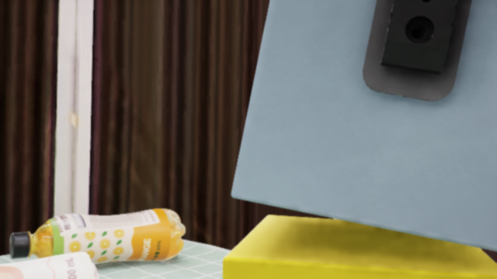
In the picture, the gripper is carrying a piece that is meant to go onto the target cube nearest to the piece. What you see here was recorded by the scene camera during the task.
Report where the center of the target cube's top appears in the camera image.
(360, 237)

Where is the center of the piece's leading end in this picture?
(360, 209)

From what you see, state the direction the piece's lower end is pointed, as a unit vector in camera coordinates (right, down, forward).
[-0.19, 0.98, 0.03]

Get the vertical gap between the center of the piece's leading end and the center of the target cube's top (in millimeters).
8.4 mm

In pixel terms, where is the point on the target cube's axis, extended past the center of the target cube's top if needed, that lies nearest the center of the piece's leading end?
(361, 210)

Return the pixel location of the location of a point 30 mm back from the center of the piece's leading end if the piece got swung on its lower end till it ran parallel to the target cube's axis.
(363, 115)

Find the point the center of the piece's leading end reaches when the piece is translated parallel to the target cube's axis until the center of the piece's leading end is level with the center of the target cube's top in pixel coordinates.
(359, 236)

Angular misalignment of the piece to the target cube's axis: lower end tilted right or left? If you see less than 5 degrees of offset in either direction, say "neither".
Left

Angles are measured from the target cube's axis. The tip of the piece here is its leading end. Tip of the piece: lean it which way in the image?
Right

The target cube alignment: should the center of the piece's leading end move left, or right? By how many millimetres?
Right, 0.2 mm

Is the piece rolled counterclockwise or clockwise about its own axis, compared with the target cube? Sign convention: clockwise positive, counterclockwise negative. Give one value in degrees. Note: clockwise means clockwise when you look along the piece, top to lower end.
0.4

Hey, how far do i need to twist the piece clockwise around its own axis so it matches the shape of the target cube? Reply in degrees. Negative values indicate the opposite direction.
-0.4
